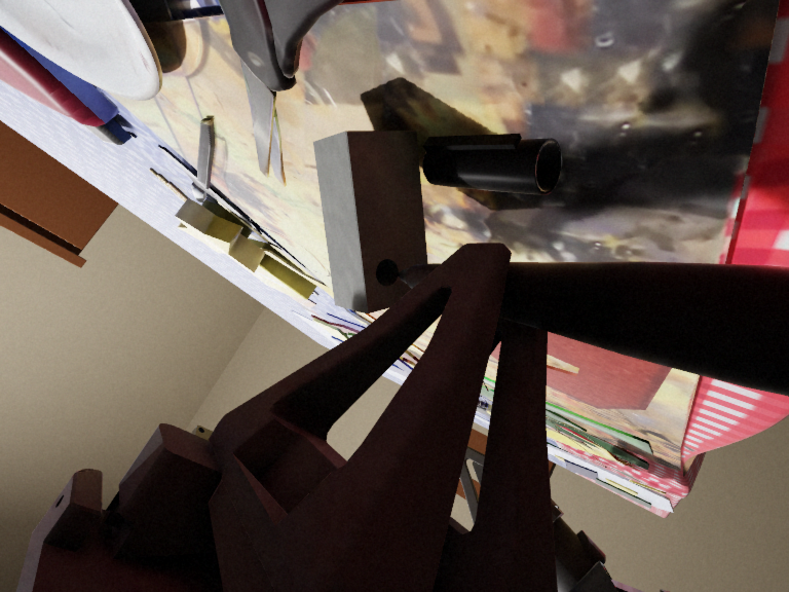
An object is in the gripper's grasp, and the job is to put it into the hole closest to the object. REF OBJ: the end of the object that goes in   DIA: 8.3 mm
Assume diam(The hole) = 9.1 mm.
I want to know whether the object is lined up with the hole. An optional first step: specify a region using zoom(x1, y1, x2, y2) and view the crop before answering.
zoom(360, 230, 470, 340)
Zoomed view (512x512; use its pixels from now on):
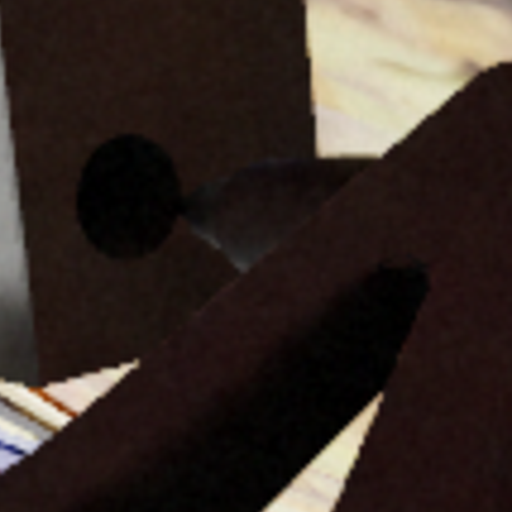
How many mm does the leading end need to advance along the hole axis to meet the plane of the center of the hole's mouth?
2.3 mm
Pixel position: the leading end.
(180, 205)
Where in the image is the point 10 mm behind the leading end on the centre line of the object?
(252, 216)
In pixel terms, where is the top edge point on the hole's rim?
(137, 134)
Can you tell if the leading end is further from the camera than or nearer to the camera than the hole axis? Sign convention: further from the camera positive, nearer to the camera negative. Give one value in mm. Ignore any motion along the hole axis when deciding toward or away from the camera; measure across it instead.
3.0
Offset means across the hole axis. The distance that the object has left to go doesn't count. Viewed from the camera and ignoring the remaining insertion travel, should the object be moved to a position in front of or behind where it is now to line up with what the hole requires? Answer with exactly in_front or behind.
in_front
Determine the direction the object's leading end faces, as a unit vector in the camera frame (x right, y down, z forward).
[-0.49, -0.11, 0.87]
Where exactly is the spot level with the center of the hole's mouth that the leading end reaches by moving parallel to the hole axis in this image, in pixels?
(161, 203)
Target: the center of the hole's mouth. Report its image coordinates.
(129, 197)
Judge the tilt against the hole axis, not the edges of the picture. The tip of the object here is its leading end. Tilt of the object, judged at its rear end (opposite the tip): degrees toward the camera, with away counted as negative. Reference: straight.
7°
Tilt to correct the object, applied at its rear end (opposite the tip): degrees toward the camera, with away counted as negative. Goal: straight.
-7°
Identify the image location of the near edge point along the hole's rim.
(76, 191)
